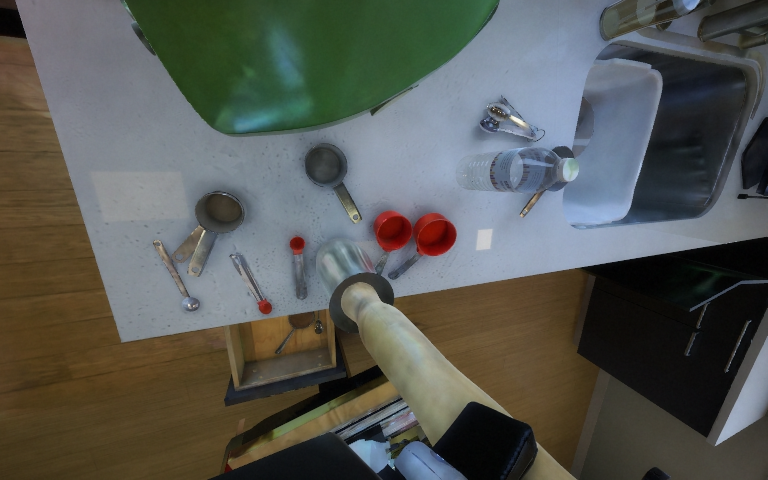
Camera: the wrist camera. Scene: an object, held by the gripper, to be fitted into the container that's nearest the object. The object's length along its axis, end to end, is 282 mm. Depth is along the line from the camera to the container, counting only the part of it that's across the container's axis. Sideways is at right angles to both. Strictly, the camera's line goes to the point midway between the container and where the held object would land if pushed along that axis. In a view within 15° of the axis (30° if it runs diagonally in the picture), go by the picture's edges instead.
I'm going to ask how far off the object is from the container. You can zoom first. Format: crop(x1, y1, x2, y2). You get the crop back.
crop(240, 210, 500, 470)
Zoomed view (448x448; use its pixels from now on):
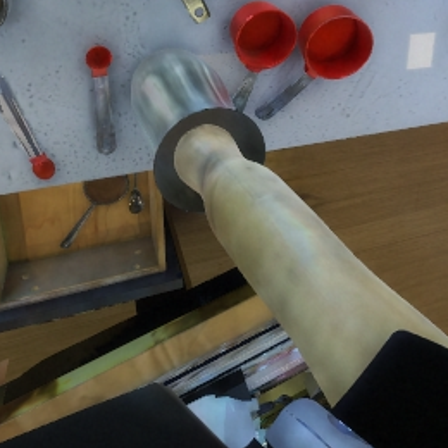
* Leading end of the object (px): (205, 156)
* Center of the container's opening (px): (211, 161)
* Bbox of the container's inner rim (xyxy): [154, 108, 264, 211]
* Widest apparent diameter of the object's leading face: 65 px
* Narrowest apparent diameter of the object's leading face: 60 px
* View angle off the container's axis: 33°
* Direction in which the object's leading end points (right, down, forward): [-0.29, -0.02, 0.96]
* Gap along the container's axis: 9 mm
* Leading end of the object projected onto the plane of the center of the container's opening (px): (202, 149)
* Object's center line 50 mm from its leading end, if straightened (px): (227, 198)

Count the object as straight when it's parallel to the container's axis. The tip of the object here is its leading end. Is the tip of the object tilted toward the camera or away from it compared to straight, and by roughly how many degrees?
Away from the camera, 14°

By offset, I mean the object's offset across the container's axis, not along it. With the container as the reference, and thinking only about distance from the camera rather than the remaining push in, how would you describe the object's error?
Closer to the camera than the target
